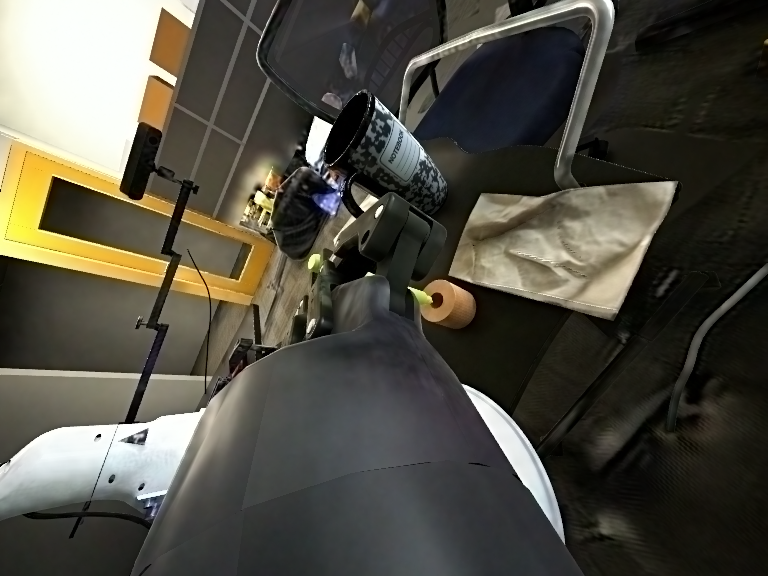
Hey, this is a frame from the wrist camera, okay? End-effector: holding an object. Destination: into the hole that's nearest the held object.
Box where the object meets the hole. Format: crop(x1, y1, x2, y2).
crop(370, 250, 470, 350)
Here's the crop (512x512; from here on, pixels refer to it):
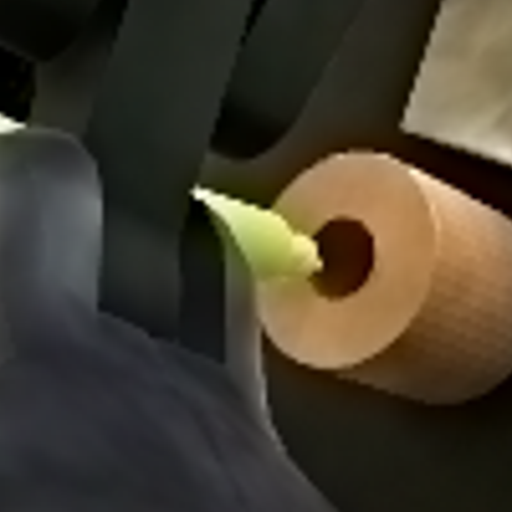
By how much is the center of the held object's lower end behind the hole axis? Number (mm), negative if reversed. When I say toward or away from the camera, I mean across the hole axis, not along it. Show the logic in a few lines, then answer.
Leading end at (319, 266), hole at (338, 258)
Gap along the axis ≈ 1.6 mm
Pushed straight in, it lands at (324, 268)
Its miss has a component of 9.6 px away from the viewer
Scale that way ≈ 3.84 px/mm
Offset = 9.6 / 3.84 = 2.5 mm
Answer: 2.5
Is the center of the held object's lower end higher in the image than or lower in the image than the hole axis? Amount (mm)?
3.0 mm lower
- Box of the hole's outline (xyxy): [304, 217, 375, 299]
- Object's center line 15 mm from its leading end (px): (274, 251)
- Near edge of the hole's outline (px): (371, 271)
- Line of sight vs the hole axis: 39°
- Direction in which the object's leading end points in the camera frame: [0.73, 0.24, 0.65]
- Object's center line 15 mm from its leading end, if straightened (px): (274, 249)
